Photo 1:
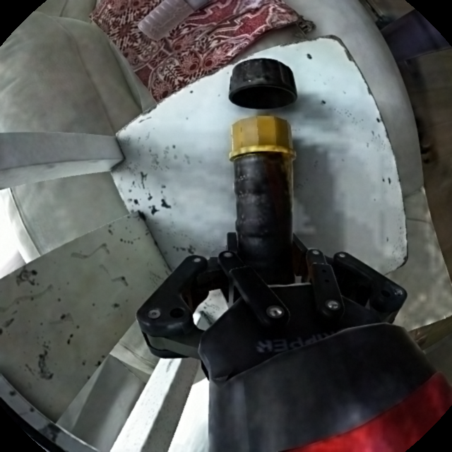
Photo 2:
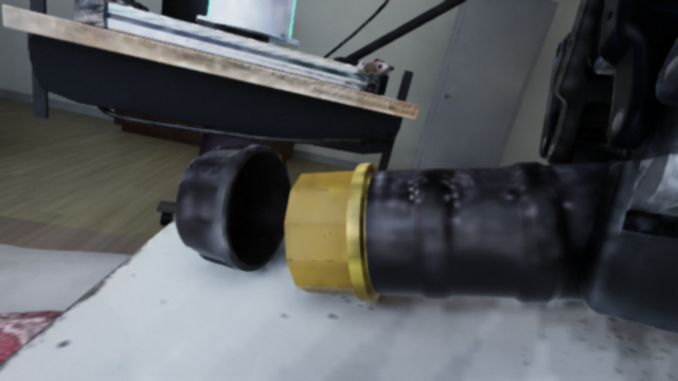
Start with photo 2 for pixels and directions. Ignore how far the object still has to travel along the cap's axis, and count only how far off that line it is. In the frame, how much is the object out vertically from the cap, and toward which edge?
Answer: 6.4 mm, toward the bottom edge
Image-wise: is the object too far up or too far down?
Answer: Too far down
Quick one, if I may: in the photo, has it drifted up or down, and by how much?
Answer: Down, 6.4 mm
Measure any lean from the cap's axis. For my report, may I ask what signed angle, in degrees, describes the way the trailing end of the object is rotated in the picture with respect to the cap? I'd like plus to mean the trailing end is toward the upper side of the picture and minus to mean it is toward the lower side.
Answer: +7°
